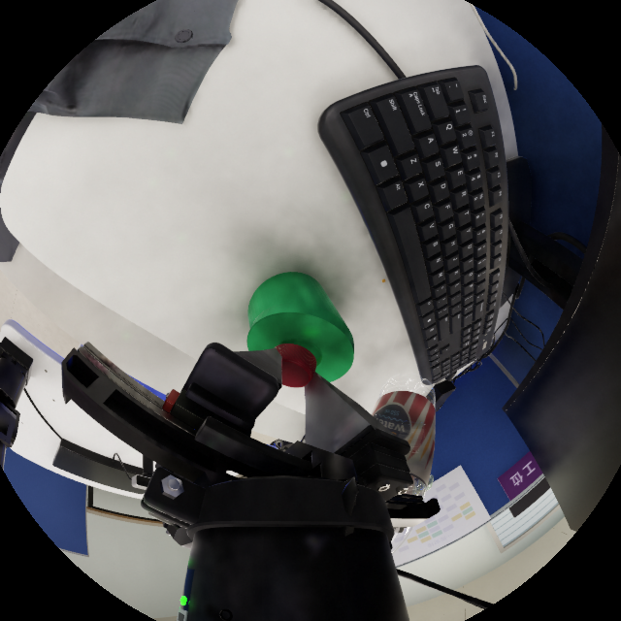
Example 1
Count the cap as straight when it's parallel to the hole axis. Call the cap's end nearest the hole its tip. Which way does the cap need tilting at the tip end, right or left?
Left
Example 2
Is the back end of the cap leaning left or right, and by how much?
Left, 3°
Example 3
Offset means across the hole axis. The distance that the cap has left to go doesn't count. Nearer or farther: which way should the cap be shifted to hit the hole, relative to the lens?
Farther
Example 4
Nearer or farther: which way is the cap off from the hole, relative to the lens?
Nearer
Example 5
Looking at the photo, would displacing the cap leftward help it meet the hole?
No
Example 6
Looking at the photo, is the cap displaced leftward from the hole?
Yes
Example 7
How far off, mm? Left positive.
3 mm
